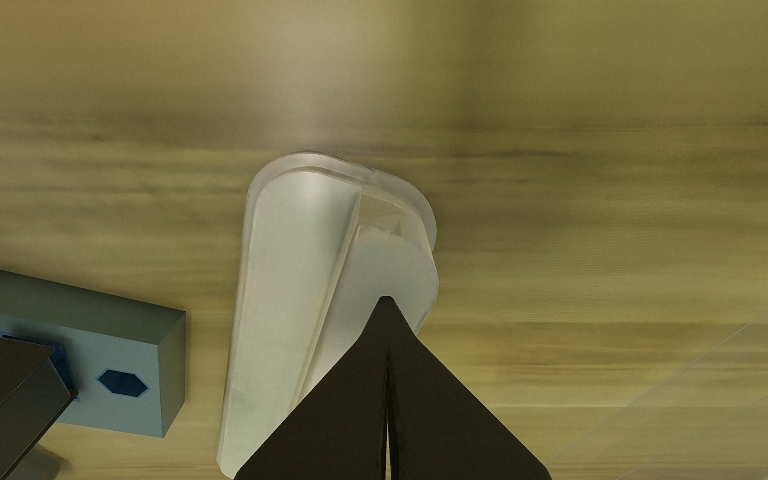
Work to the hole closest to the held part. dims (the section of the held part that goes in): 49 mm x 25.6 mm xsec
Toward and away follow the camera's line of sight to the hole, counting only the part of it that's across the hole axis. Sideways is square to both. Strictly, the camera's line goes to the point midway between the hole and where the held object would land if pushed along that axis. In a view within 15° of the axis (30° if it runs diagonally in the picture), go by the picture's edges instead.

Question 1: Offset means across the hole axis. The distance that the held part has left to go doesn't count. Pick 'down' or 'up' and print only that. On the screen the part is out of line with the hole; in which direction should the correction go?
down
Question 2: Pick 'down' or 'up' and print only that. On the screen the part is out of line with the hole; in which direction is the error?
up
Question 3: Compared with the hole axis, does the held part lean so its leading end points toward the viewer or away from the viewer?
Toward
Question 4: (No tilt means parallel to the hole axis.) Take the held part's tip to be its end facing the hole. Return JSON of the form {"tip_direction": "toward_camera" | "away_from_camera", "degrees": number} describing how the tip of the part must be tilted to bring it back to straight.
{"tip_direction": "away_from_camera", "degrees": 5}
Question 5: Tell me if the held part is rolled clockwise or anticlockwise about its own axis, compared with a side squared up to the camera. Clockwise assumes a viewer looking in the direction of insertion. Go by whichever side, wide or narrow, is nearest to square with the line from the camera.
Anticlockwise
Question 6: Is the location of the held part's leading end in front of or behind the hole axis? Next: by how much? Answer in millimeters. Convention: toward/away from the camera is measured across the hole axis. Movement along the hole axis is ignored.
9.8 mm in front
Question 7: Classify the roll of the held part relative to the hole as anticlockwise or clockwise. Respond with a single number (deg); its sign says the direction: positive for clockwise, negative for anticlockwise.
0
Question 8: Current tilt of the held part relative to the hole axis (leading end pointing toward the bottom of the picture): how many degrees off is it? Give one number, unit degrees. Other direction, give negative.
-4
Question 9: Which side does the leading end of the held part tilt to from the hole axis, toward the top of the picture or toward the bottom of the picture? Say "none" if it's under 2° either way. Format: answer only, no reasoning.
Up
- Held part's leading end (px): (43, 364)
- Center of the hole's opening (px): (42, 369)
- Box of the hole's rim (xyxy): [1, 334, 77, 399]
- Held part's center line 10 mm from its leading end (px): (24, 383)
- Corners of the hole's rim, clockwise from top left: (1, 334), (61, 345), (77, 399), (26, 390)
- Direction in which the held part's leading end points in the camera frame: [0.02, -0.59, 0.81]
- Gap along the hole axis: 2.4 mm
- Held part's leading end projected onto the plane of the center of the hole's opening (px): (47, 361)
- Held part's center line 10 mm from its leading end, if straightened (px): (23, 382)
